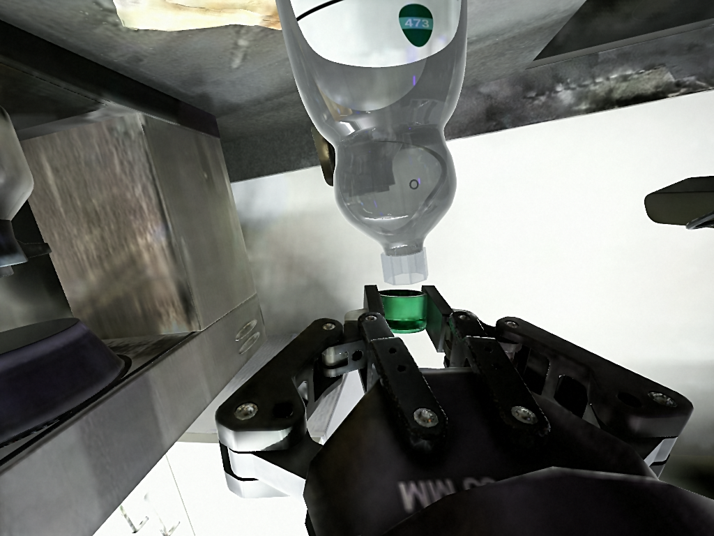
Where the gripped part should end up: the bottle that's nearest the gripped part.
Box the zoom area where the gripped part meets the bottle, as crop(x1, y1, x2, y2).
crop(340, 250, 450, 360)
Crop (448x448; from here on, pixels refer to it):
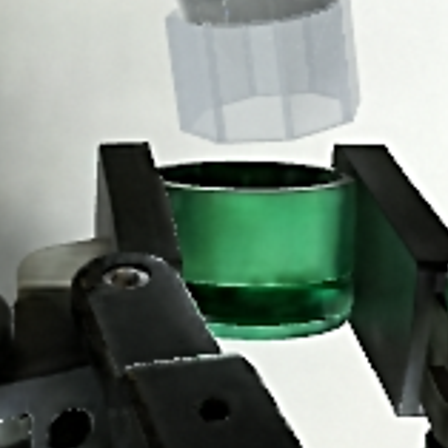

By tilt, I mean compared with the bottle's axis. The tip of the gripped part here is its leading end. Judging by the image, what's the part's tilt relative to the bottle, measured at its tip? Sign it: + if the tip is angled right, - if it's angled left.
7.1°

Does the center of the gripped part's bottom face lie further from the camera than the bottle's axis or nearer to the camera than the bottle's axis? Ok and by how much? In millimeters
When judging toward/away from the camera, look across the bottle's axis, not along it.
0 mm

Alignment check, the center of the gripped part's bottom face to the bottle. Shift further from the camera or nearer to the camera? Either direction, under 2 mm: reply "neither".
neither

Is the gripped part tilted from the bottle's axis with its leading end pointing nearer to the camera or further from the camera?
Further

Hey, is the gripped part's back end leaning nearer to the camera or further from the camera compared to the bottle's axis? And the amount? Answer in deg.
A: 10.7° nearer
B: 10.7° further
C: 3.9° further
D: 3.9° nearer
A

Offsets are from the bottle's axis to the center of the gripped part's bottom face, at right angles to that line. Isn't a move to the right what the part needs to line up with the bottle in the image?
Yes
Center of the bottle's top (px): [270, 116]
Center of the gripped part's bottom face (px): [246, 173]
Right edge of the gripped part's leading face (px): [357, 175]
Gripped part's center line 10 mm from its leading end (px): [245, 243]
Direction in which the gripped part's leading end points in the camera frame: [-0.01, -1.00, -0.05]
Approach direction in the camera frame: [-0.15, -0.96, -0.22]

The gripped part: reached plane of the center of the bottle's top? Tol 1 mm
No
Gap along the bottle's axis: 8 mm
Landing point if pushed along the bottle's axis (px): [239, 119]
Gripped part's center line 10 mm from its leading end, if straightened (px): [254, 239]
